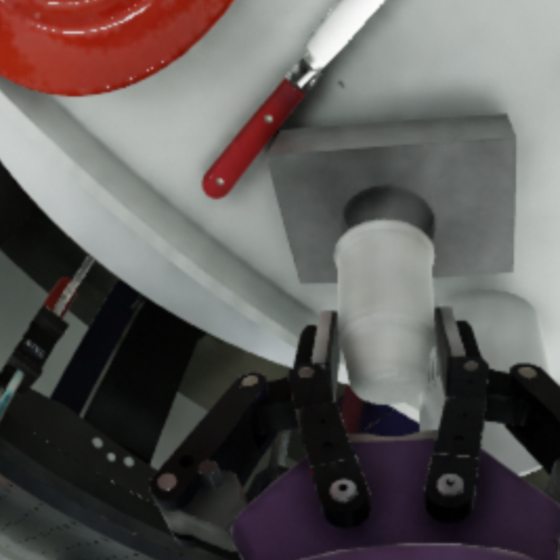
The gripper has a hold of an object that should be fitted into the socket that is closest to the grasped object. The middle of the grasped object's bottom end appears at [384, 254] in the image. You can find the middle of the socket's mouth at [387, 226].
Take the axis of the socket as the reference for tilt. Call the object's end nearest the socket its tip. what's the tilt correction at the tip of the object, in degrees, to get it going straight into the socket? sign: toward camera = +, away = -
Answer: -8.2°
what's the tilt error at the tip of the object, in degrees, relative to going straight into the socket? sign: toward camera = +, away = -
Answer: +8.2°
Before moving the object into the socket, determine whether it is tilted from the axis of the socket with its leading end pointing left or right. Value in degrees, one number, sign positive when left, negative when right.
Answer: 4.9
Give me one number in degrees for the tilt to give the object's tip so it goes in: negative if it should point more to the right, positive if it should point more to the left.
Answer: -4.9°
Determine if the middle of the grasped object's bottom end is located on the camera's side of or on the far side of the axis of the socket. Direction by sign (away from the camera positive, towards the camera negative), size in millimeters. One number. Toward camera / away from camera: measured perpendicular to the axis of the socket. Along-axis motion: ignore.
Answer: -3
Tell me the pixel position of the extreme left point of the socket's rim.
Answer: [340, 221]
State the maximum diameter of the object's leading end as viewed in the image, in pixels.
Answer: 99
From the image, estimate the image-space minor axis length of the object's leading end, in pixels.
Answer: 67
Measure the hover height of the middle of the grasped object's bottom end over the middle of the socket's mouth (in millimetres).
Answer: 27
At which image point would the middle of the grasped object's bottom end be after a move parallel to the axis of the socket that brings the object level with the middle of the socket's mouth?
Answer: [387, 220]
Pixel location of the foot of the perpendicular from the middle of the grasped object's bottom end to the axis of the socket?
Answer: [384, 260]
